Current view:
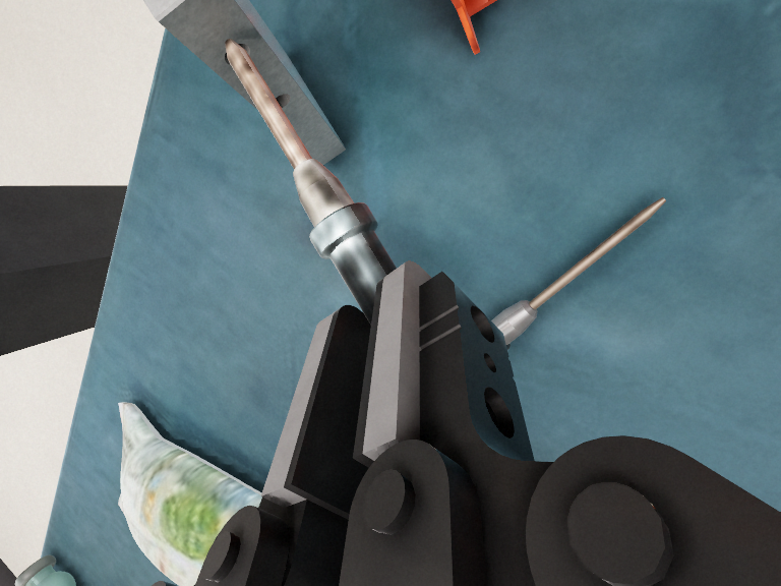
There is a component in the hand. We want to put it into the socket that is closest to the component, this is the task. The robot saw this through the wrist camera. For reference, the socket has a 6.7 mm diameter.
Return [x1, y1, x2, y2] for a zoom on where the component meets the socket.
[160, 0, 370, 210]
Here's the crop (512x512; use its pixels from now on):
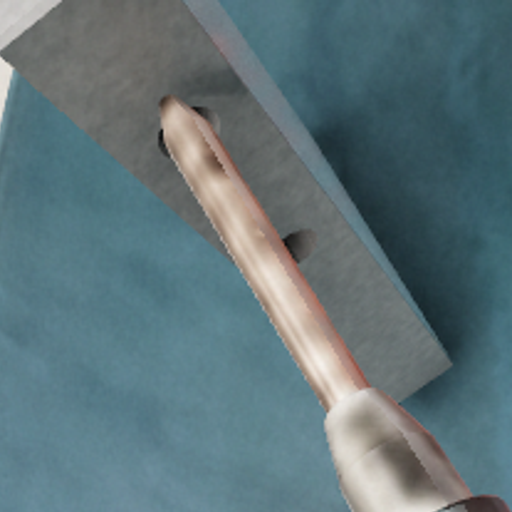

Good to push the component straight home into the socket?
No. Tilt the component's tail end 5° further from the camera, pivoting on its leading end. Move the component 6.9 mm further from the camera. Then slide it straight in.

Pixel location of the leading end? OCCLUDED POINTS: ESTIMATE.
[169, 104]

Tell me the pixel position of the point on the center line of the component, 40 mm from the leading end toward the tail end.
[389, 466]

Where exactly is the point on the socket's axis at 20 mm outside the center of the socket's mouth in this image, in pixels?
[297, 306]

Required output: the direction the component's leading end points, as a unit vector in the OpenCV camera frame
[-0.52, -0.85, 0.09]

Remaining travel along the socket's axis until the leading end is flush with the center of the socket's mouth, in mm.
1.7 mm

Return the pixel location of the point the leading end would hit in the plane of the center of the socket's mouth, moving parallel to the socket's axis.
[159, 88]

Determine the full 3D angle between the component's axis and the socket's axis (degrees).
5°
